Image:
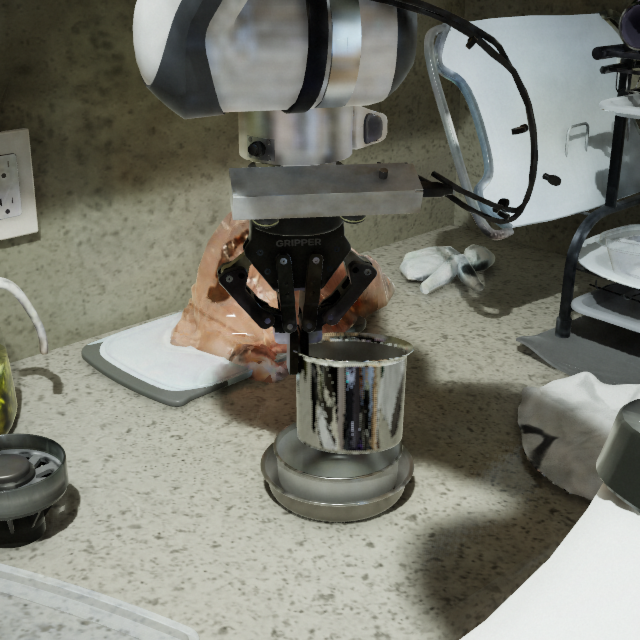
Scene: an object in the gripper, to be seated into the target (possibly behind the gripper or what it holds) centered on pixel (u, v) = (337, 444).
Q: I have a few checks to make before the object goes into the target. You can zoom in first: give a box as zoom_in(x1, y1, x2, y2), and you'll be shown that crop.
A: zoom_in(270, 320, 520, 570)
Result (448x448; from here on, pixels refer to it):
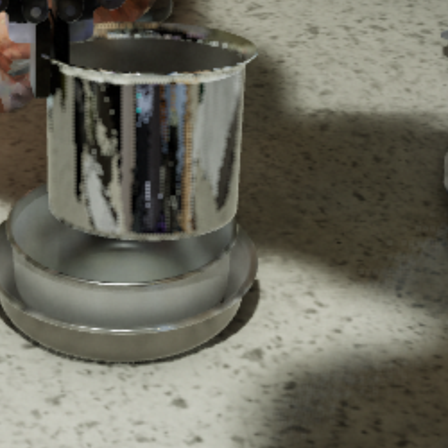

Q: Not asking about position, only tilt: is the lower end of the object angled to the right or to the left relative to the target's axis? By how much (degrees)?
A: 0 degrees

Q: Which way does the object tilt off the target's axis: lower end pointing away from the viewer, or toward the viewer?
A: Toward

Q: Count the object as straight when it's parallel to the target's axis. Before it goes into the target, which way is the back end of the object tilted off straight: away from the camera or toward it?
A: The back end is tilted 11° away from the camera.

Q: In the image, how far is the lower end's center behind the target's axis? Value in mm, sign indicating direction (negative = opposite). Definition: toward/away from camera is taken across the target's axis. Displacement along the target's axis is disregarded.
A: -5.5

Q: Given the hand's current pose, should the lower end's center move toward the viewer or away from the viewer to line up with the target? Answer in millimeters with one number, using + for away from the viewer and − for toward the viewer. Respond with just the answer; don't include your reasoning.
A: 5.5

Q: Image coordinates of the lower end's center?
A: [142, 210]

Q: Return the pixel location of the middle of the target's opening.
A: [121, 222]

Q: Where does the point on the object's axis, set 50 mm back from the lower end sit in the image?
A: [144, 109]

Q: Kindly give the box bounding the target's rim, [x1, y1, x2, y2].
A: [11, 171, 232, 281]

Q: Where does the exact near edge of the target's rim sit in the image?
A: [120, 281]

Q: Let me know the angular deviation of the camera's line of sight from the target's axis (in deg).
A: 60 degrees

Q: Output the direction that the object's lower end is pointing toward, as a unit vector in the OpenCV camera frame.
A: [-0.02, 0.98, 0.21]

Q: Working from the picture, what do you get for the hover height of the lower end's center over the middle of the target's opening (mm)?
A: 9.8 mm

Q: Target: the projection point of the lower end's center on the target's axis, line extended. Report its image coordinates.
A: [121, 204]

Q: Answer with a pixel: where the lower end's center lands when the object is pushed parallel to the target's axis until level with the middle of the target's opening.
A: [142, 228]

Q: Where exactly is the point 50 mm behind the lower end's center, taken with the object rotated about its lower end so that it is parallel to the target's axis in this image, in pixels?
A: [143, 116]

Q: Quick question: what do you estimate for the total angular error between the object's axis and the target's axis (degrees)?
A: 11 degrees
